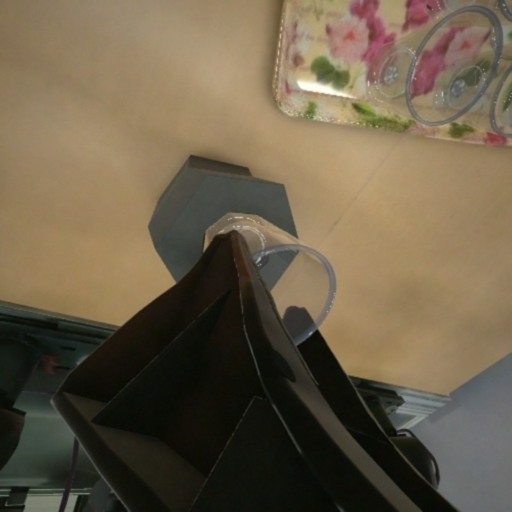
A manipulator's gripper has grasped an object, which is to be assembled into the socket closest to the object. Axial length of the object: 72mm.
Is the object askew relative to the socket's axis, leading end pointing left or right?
right
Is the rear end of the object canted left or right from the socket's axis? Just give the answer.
left
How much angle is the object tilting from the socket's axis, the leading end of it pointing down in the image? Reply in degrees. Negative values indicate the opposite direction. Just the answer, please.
-4.5
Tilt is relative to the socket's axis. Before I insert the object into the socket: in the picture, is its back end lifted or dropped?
Dropped
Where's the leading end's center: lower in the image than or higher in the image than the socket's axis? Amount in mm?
7 mm higher
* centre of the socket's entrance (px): (238, 249)
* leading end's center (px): (236, 244)
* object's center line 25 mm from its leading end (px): (247, 260)
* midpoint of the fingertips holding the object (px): (283, 276)
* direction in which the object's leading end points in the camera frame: [-0.33, -0.45, 0.83]
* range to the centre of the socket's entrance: 19.0 cm
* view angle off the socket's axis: 30.7°
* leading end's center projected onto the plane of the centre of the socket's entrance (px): (233, 240)
